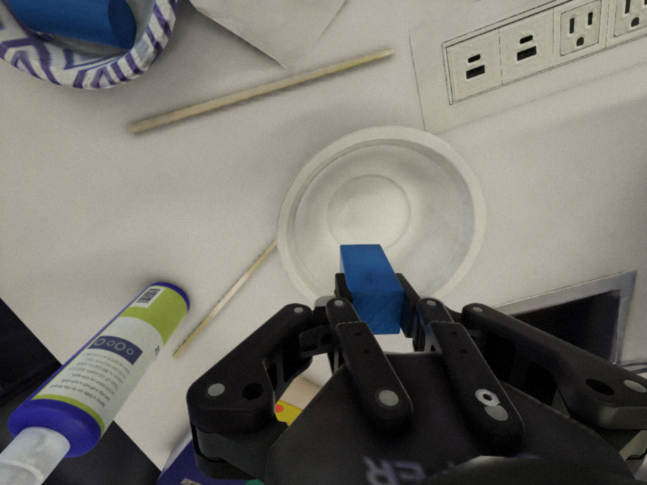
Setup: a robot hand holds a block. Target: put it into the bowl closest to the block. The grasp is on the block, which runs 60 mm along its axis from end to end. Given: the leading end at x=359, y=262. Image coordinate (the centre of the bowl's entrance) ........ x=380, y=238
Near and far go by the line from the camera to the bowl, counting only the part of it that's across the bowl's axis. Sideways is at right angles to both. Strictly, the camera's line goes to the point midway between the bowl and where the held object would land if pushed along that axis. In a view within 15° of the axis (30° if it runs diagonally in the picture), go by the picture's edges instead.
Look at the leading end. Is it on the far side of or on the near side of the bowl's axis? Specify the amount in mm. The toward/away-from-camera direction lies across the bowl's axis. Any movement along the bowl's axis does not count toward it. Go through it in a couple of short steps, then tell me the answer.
Leading end at x=359, y=262, bowl at x=380, y=238
Gap along the axis ≈ 7.0 mm
Pushed straight in, it lands at x=358, y=257
Its miss has a component of 10.0 px to the far side
Scale that way ≈ 1.17 px/mm
Offset = 10.0 / 1.17 = 8.5 mm
So: far side, 8.5 mm
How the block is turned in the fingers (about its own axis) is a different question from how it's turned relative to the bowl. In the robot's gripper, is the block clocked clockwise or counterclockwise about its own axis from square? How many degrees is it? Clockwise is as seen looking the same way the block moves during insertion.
counterclockwise, 1°
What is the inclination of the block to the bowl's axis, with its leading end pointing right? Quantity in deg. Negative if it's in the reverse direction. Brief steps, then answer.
Leading end at x=359, y=262
50 mm back along its center line: x=371, y=302
If it were straight, that would be at x=371, y=302
The difference has a component of 0.5 px right
At about 1.73 px/mm, that's 0.5 / 1.73 = 0.3 mm
Its rear end leans asin(0.3 / 50) = 0° that way
So: 0
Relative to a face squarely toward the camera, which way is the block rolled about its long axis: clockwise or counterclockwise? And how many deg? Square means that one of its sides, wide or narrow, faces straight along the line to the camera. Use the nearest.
clockwise, 17°
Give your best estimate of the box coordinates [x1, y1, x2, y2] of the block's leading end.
[339, 243, 380, 279]
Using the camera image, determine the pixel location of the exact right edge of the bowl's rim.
x=473, y=201
